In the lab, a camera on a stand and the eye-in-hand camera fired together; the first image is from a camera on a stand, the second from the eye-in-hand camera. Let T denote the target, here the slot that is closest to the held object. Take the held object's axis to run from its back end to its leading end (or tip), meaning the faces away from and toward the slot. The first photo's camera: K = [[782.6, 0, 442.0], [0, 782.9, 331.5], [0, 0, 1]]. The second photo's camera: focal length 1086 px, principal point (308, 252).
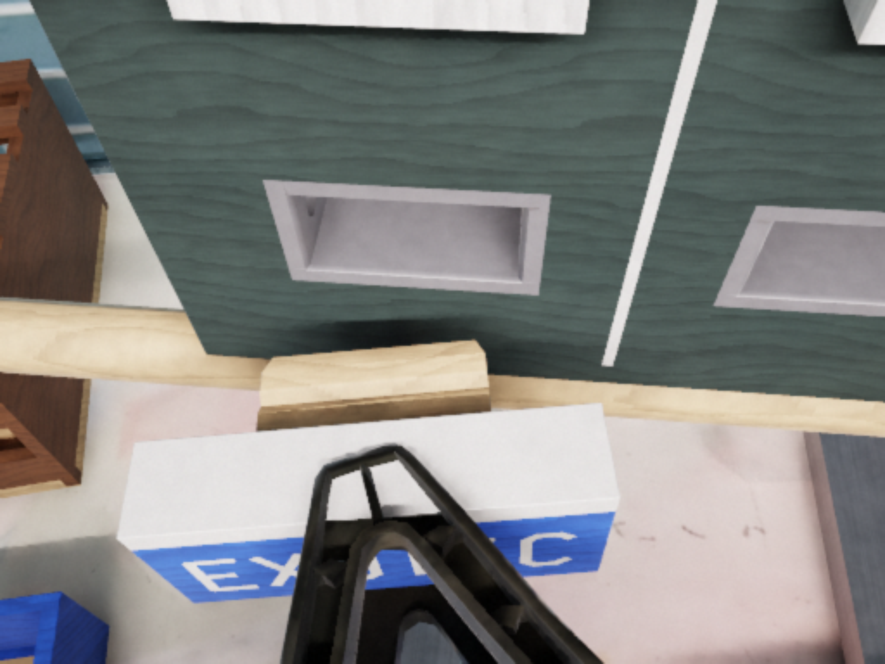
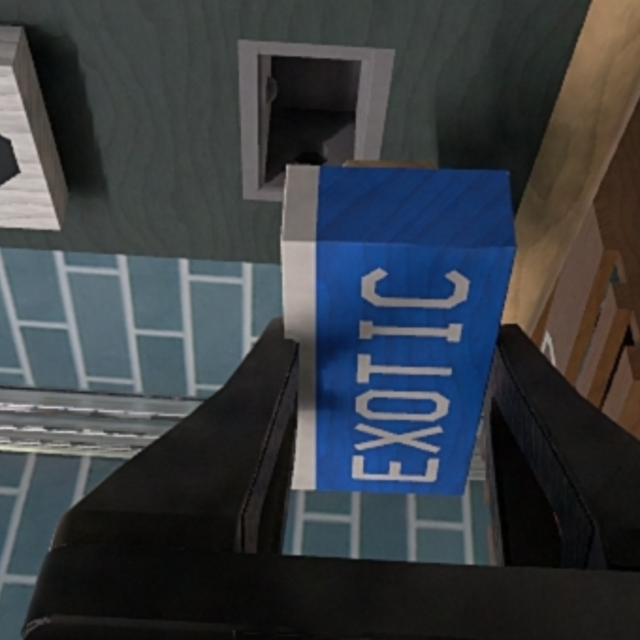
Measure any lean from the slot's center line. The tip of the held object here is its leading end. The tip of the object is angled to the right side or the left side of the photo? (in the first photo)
It is angled to the left side.

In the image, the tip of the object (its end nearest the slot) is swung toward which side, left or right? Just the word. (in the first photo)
left

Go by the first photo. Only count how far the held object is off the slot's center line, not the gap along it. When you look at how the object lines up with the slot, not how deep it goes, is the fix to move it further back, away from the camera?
No

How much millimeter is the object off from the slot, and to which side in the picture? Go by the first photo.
1.7 mm to the left

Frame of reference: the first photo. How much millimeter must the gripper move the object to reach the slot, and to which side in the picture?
1.7 mm to the right

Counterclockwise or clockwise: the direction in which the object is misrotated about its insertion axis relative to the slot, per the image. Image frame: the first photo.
counterclockwise

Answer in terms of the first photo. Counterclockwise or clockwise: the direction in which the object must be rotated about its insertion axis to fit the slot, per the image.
clockwise

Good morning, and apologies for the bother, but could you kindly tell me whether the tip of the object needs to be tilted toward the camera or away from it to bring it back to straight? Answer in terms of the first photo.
Toward

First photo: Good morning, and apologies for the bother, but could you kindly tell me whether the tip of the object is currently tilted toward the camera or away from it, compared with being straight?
Away
